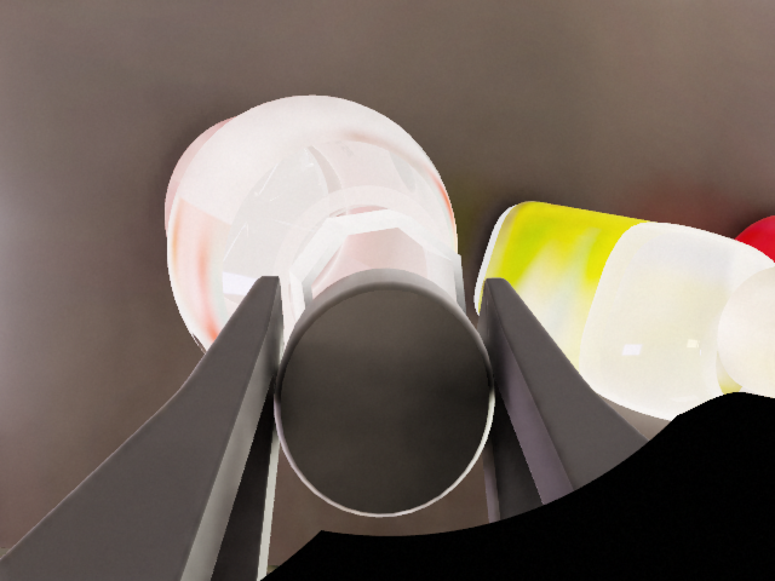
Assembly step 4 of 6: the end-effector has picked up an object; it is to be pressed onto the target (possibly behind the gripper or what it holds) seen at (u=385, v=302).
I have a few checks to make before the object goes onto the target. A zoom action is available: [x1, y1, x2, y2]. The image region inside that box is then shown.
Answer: [190, 120, 630, 560]
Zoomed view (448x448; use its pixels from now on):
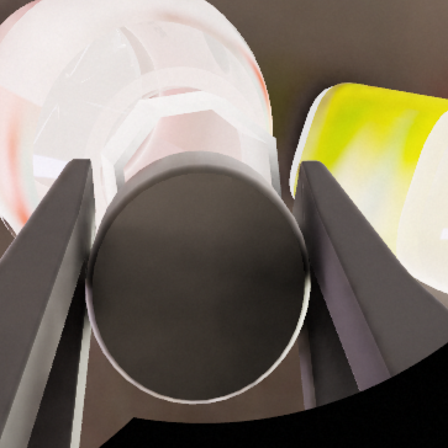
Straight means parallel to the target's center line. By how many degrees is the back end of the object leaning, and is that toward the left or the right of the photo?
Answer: 13°, toward the left.
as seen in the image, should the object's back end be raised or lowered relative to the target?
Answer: it should be lowered.
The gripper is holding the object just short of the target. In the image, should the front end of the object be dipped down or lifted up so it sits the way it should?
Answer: up
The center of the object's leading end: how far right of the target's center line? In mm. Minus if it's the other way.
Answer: -2.1
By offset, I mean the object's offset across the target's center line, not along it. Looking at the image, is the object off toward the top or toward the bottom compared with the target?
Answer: It's off toward the bottom of the image.
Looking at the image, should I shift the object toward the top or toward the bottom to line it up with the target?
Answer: Shift it toward the top of the image.
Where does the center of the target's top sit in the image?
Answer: (199, 186)
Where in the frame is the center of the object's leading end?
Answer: (195, 261)
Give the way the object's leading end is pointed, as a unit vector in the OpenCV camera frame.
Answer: [-0.04, -0.13, 0.99]
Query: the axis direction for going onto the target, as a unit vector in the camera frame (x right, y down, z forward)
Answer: [-0.26, -0.18, 0.95]
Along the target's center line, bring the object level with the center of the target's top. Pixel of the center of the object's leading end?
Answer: (186, 252)
